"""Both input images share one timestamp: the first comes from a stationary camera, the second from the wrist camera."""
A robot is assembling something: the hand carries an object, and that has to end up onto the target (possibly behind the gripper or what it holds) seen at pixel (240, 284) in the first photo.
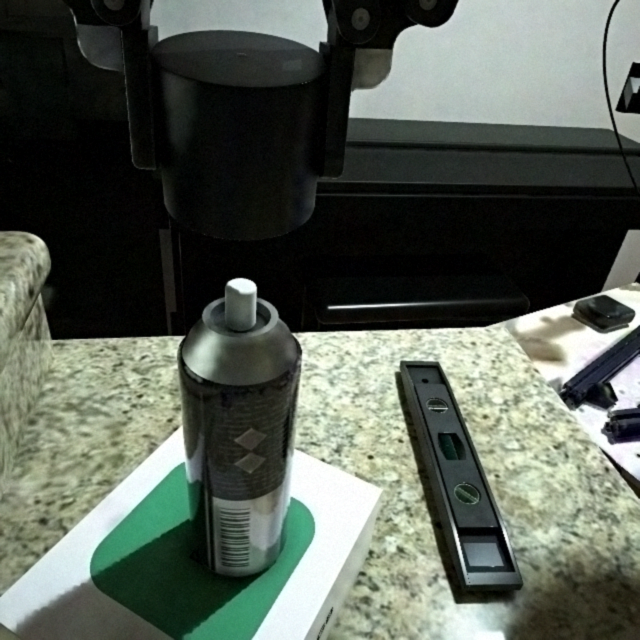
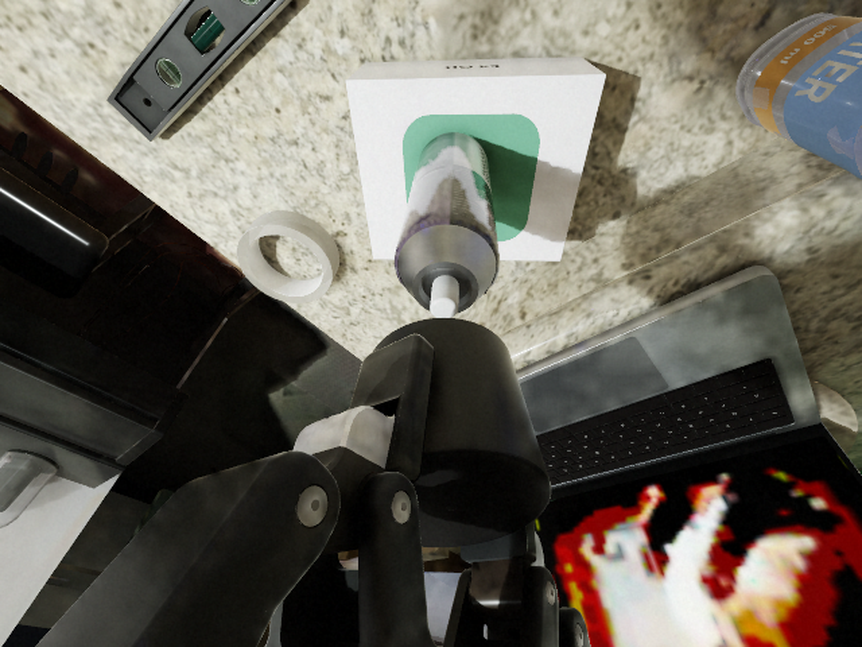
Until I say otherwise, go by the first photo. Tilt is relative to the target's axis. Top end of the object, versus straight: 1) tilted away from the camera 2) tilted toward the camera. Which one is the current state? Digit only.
2
